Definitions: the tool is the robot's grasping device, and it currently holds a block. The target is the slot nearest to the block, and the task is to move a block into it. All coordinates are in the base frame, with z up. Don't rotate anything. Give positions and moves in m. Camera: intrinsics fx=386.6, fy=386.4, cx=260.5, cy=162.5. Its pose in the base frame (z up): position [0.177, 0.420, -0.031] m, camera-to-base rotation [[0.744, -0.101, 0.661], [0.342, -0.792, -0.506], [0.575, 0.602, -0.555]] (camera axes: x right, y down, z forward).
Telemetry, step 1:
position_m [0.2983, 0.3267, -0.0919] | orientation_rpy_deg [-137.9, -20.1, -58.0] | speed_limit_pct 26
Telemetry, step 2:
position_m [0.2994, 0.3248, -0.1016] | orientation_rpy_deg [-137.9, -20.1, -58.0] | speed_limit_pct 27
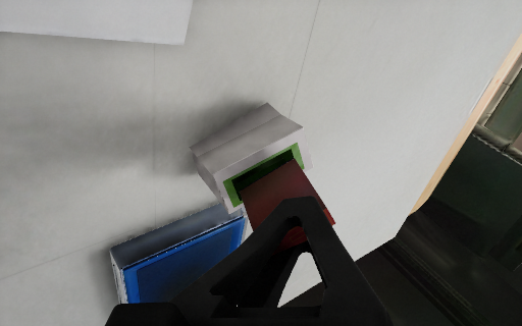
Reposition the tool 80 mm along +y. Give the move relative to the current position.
[0.0000, 0.0800, 0.0000]

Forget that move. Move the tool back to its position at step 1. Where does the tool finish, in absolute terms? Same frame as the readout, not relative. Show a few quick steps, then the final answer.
Now at [0.2994, 0.3248, -0.1016]
Move by [-0.0011, 0.0019, 0.0097]
x: 0.2994 - 0.0011 = 0.2983
y: 0.3248 + 0.0019 = 0.3267
z: -0.1016 + 0.0097 = -0.0919
Answer: [0.2983, 0.3267, -0.0919]

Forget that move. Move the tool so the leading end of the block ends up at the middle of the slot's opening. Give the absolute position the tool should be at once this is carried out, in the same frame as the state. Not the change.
[0.3021, 0.3228, -0.1082]
